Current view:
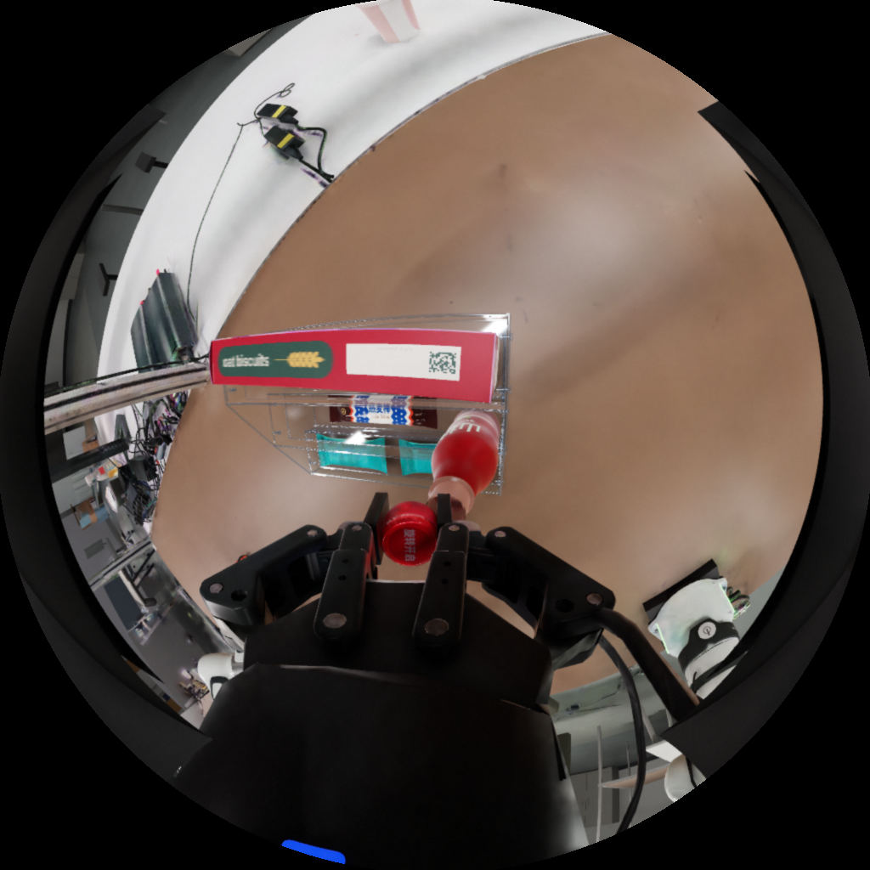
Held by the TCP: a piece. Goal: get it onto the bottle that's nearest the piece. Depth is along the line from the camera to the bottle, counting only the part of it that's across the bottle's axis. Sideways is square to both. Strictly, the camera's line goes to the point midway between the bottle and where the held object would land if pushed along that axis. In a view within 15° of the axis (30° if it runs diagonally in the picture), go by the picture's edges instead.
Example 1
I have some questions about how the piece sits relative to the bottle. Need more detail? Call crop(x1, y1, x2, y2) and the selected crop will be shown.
crop(370, 420, 510, 560)
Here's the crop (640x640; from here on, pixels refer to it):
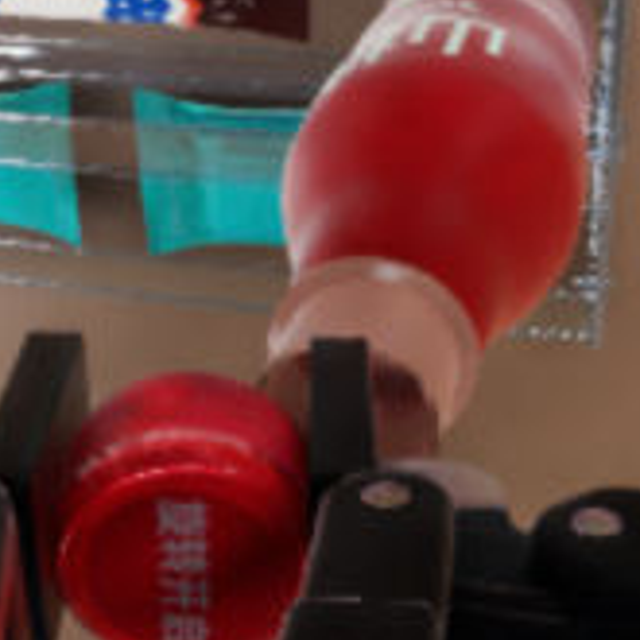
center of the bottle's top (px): (345, 423)
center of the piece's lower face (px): (192, 479)
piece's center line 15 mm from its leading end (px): (185, 551)
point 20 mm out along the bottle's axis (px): (307, 515)
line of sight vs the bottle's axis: 33.4°
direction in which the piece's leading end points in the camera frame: [-0.02, -0.23, 0.97]
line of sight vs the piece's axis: 30.3°
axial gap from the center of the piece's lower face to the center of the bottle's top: 19.1 mm
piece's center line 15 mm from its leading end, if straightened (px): (148, 556)
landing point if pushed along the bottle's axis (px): (238, 396)
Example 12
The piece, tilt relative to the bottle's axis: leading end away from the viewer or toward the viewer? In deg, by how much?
away, 9.2°
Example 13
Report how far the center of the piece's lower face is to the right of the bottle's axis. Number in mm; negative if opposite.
-13.3
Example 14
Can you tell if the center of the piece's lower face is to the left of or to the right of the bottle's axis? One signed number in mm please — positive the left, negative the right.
13.3
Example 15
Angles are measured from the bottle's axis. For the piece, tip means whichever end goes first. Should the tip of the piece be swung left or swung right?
It should be swung right.
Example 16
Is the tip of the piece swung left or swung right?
It's swung left.
